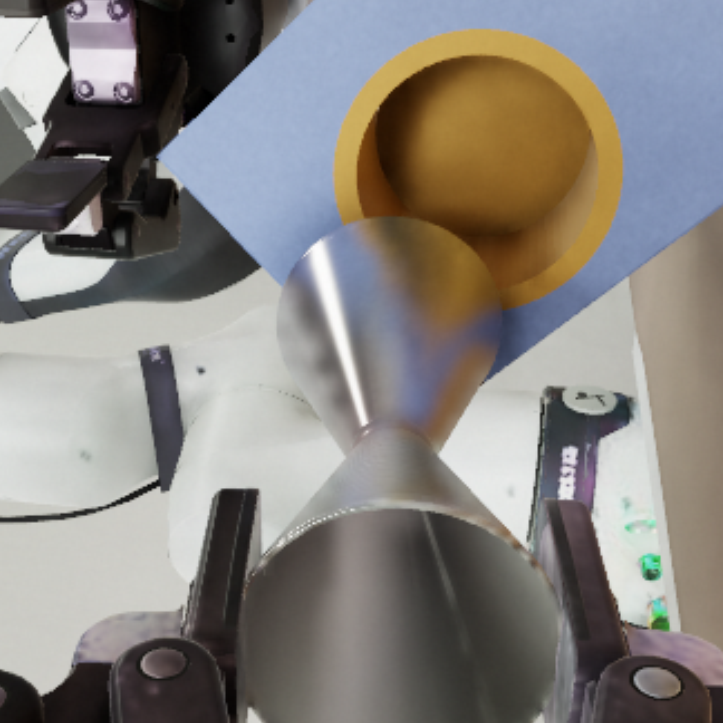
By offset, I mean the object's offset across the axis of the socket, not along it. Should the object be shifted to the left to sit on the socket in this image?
No
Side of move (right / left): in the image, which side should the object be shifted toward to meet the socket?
Right
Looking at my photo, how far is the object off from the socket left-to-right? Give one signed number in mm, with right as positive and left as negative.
-11.5 mm
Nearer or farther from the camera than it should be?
farther
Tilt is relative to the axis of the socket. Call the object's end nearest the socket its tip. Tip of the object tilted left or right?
Left
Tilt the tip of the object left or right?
Right
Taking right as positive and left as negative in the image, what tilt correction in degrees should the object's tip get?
6°
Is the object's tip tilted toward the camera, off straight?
No.
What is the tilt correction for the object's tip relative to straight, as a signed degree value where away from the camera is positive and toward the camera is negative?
-3°
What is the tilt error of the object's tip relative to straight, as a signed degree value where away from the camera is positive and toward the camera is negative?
+3°
